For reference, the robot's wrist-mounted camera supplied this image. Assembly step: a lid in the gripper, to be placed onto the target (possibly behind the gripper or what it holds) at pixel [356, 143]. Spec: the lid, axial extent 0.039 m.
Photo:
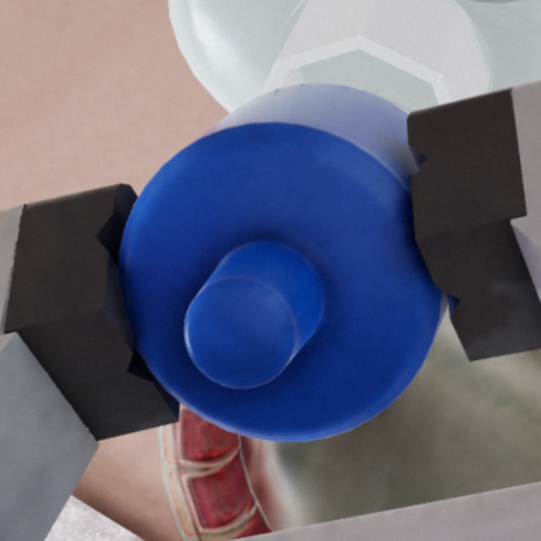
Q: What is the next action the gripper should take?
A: Swing the lid's back end 5 degrees to the right and 12 degrees away from the viewer, pivoting on its leading end. Shift the lid 6.4 mm toward the viewer. Then slide it straight on.
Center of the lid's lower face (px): [324, 223]
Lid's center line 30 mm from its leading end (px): [258, 308]
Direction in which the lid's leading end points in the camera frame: [0.19, -0.19, 0.96]
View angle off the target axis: 26 degrees
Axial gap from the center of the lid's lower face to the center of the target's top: 6.6 mm
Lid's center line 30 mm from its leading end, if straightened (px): [262, 384]
